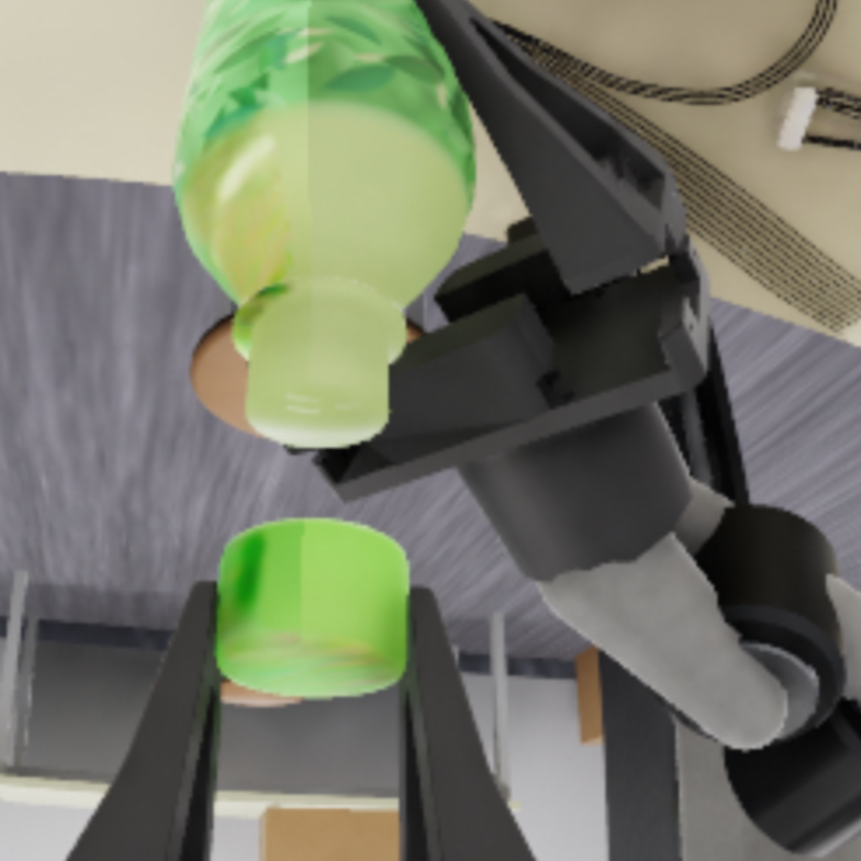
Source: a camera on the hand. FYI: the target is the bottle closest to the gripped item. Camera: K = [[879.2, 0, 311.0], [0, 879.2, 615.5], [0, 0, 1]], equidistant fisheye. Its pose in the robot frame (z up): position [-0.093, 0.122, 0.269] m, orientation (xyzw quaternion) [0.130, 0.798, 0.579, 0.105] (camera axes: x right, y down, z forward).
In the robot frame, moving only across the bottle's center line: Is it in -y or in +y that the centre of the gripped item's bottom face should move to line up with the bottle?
-y
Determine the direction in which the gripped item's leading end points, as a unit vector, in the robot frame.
[0.01, 0.07, -1.00]
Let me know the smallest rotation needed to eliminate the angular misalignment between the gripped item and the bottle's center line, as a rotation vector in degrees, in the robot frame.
[-4, 1, 0]
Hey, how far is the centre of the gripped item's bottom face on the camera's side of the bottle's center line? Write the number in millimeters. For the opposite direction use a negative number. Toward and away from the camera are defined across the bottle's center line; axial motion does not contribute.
-3
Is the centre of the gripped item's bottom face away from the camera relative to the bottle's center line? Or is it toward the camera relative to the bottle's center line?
Away
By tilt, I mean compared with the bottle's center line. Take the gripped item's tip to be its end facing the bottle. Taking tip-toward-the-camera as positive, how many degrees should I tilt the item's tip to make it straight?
3.8 degrees
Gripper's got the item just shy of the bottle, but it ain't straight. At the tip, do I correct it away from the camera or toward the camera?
Toward
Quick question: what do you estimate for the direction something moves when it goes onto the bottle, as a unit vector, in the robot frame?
[0.00, 0.00, -1.00]
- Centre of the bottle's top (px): [317, 415]
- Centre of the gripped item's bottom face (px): [314, 561]
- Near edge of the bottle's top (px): [317, 375]
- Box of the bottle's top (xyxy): [245, 376, 388, 449]
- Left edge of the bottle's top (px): [244, 414]
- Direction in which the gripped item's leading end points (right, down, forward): [0.03, -0.93, 0.37]
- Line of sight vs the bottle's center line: 58.9°
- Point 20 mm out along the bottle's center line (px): [315, 522]
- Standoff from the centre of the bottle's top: 25 mm
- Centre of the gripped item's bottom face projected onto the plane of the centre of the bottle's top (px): [316, 425]
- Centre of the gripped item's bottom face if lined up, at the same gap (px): [314, 553]
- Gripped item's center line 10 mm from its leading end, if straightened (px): [313, 620]
